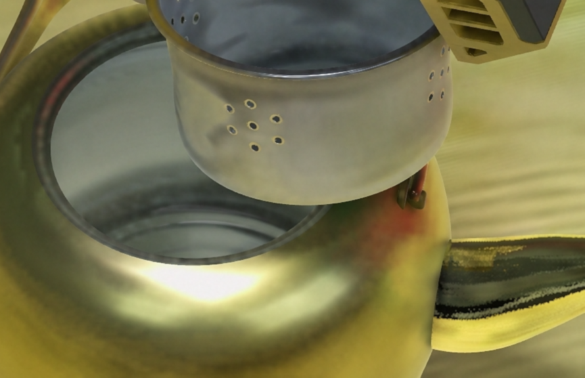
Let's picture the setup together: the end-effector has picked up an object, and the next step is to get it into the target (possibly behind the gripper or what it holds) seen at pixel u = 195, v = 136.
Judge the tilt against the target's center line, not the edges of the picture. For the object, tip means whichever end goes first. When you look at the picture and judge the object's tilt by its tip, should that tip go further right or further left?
The tip should go further left.

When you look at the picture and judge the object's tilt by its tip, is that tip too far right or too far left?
The tip is too far right.

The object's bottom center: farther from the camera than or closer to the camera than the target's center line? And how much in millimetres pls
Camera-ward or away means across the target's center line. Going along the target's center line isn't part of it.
Closer, 10.7 mm

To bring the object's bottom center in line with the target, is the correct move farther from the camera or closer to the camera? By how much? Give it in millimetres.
Farther, 10.7 mm

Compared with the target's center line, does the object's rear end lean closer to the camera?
No

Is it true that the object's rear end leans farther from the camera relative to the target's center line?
Yes
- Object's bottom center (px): (315, 129)
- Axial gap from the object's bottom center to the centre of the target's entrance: 15.8 mm
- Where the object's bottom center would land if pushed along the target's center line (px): (314, 171)
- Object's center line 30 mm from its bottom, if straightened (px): (318, 43)
